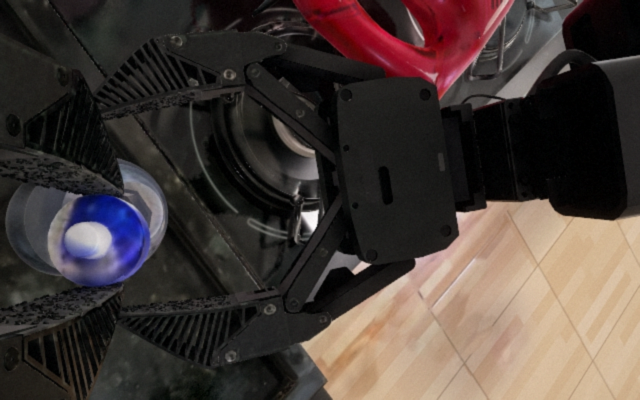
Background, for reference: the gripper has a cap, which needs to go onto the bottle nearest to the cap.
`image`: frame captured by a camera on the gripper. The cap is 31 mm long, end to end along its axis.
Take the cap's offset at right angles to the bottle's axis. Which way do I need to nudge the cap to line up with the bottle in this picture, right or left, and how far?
Right, 5.9 mm
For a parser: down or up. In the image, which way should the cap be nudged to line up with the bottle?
up
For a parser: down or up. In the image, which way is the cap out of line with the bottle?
down
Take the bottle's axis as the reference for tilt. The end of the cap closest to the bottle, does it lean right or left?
It leans right.
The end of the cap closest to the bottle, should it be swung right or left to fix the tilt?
It should be swung left.
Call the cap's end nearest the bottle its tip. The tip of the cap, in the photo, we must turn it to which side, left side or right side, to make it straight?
left
